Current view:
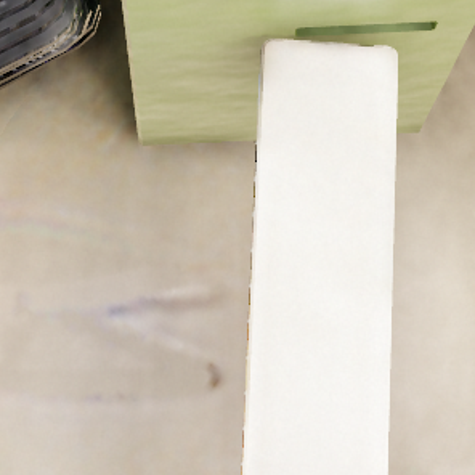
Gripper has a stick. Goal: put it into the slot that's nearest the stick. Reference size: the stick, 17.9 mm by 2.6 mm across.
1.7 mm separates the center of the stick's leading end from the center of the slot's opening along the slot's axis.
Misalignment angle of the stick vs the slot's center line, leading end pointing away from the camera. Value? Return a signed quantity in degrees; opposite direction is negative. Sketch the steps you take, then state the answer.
If it were straight, the stick would be seen about 70° from end-on
It's seen about 79° from end-on
Its rear end leans 79 - 70 = 9° away from the camera, so its leading end points towards the camera
Answer: -9
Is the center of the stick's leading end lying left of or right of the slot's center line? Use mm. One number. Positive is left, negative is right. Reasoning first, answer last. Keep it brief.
Leading end at (329, 43), slot at (365, 29)
Gap along the axis ≈ 1.7 mm
Pushed straight in, it lands at (328, 31)
Its miss has a component of 37.7 px left
Scale that way ≈ 7.66 px/mm
Offset = 37.7 / 7.66 = 4.9 mm
Answer: 4.9
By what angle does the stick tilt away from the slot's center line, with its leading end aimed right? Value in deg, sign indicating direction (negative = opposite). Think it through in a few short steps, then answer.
Leading end at (329, 43)
50 mm back along its center line: (315, 438)
If it were straight, that would be at (364, 437)
The difference has a component of 49.9 px left
At about 8.26 px/mm, that's 49.9 / 8.26 = 6.0 mm
Its rear end leans asin(6.0 / 50) = 7° that way, so its leading end points right
Answer: 7
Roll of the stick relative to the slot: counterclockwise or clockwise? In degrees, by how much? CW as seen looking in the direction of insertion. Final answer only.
3° clockwise
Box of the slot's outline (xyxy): [294, 21, 438, 36]
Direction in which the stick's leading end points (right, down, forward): [0.05, -0.98, 0.20]
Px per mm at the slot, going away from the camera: 2.6
